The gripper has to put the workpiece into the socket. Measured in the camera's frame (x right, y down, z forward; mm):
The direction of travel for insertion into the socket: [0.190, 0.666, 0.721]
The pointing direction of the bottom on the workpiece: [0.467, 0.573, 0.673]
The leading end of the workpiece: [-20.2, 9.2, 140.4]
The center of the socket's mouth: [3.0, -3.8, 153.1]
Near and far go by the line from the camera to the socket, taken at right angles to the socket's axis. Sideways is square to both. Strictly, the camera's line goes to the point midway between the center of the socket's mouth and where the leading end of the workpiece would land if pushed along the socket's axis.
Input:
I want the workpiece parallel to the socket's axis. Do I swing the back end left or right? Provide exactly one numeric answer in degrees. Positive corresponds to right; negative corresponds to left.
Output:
17
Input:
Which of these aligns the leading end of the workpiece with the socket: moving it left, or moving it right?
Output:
Right
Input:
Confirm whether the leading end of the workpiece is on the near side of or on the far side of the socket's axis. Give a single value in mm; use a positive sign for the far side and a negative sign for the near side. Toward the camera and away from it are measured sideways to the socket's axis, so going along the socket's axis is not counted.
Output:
-10.9
